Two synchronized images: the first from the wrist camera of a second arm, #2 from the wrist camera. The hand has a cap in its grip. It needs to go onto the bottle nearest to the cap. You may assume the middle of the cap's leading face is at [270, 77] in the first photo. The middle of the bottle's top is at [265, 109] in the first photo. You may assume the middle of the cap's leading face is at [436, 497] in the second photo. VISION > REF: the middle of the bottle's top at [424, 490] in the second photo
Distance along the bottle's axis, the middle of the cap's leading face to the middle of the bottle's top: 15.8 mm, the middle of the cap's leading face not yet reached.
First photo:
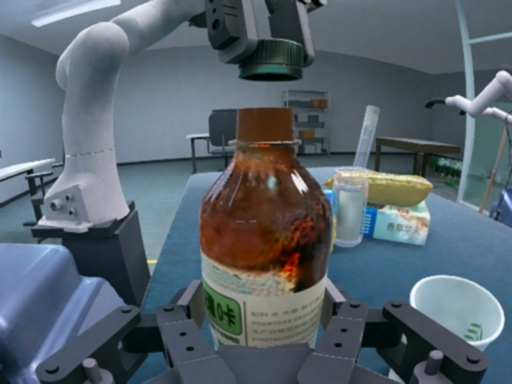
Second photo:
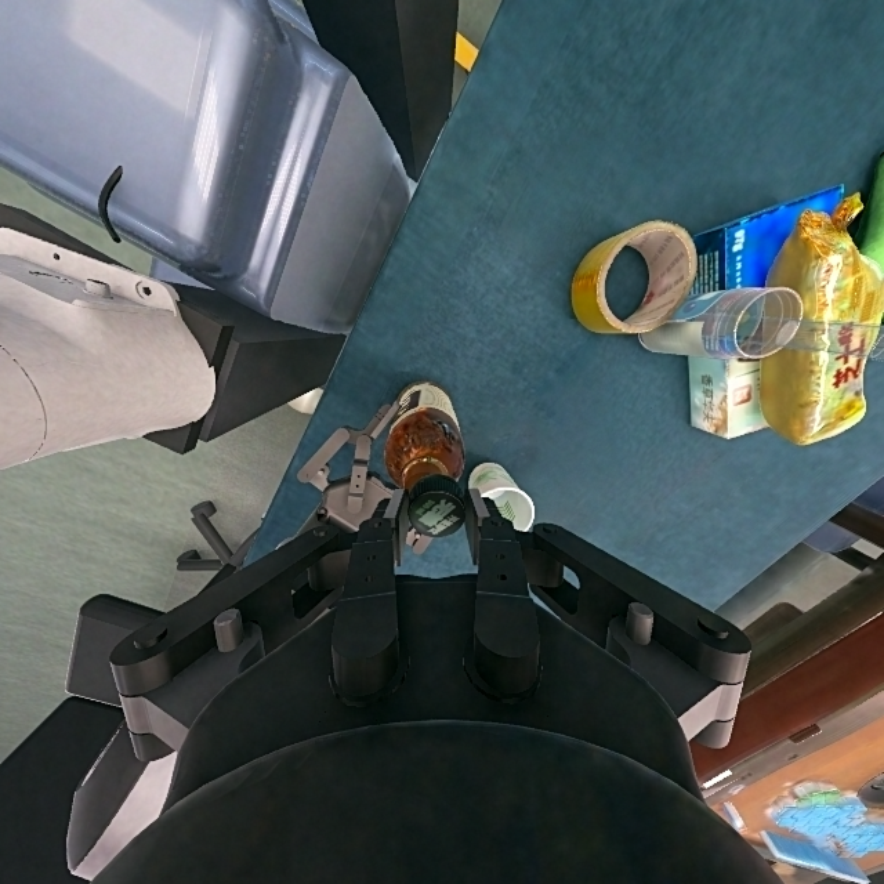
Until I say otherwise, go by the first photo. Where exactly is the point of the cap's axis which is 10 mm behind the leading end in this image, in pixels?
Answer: [270, 57]

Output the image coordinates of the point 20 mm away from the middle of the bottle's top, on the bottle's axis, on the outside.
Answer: [264, 65]

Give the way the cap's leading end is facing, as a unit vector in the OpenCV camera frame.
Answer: [0.00, 0.95, 0.30]

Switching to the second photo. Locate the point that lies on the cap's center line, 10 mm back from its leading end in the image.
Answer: [436, 508]

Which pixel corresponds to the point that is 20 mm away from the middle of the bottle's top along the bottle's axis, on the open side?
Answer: [422, 509]

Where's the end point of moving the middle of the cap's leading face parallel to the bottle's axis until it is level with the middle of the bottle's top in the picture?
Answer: [436, 483]

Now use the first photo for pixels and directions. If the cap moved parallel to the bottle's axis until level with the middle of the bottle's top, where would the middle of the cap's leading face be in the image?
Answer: [270, 109]

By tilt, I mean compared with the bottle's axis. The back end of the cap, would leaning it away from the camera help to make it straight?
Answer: Yes

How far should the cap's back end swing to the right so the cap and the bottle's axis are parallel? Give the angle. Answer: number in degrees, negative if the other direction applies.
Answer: -1

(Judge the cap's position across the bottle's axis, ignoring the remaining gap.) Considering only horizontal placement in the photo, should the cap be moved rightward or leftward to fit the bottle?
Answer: It should be moved leftward.

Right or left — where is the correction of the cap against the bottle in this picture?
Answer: Left

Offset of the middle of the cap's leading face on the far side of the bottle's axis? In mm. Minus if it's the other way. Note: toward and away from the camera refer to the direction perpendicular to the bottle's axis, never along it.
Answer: 9

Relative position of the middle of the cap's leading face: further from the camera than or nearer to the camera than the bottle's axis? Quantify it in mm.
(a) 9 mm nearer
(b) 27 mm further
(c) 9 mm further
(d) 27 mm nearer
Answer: c
